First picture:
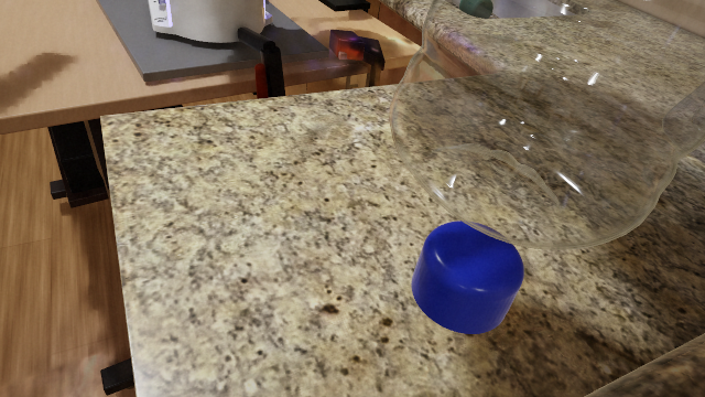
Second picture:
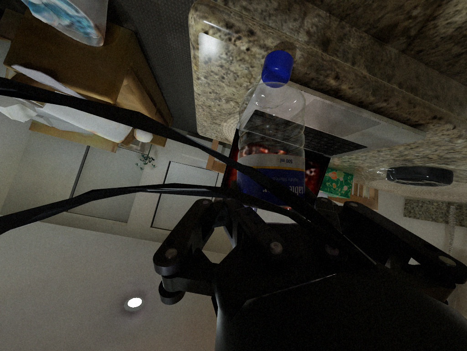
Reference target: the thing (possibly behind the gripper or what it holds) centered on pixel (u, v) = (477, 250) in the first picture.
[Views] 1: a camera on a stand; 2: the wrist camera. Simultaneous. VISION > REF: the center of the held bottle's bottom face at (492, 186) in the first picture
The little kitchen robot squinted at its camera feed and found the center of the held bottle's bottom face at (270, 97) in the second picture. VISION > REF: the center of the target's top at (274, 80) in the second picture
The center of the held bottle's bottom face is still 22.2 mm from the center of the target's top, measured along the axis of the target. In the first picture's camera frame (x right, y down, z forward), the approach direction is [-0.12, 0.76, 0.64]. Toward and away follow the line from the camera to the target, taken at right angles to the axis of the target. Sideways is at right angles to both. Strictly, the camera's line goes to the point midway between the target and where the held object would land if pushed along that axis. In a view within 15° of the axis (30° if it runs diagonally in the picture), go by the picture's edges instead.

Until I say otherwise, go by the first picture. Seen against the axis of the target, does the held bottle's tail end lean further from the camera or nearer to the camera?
Further

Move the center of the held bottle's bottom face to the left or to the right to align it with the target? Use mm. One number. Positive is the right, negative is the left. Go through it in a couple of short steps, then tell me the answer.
Leading end at (492, 186), target at (477, 250)
Gap along the axis ≈ 22.2 mm
Pushed straight on, it lands at (468, 244)
Its miss has a component of 10.1 px to the left
Scale that way ≈ 3.5 px/mm
Offset = 10.1 / 3.5 = 2.9 mm
Answer: +2.9

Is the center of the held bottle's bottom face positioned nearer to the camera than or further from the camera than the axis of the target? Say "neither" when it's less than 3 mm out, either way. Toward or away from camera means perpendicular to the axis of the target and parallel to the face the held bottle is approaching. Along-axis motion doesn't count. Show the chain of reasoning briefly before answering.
The first picture: leading end at (492, 186), target at (477, 250)
The second picture: leading end at (270, 97), target at (274, 80)
Let g be the gap along the axis, d the offset away from the first picture's camera, and s the offset to the right in the first picture
s ≈ -2.9 mm
In the first picture it looks 17.1 mm out along the axis: 0.74 g + 0.67 d + 0.01 s = 17.1
In the second picture it looks -0.2 mm across the axis (right is positive): 0.93 d + 0.36 s = -0.2
Solving: g = 22.3 mm, d = 0.9 mm
Answer: neither

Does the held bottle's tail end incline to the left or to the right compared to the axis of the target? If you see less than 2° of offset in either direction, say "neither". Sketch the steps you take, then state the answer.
Leading end at (492, 186)
30 mm back along its center line: (551, 82)
If it were straight, that would be at (534, 84)
The difference has a component of 15.0 px to the right
At about 4.57 px/mm, that's 15.0 / 4.57 = 3.3 mm
Its tail end leans asin(3.3 / 30) = 6° that way, so its leading end points to the left
Answer: Right
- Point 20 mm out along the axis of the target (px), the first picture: (499, 198)
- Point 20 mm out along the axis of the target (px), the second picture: (270, 97)
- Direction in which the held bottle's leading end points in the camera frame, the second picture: [0.04, -1.00, 0.08]
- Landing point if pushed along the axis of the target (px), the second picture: (274, 78)

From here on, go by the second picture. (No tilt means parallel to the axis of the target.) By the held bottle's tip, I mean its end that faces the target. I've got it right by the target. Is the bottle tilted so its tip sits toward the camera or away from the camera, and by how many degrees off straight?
Tip toward the camera, 2°

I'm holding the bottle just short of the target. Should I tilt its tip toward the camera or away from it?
Away from the camera.
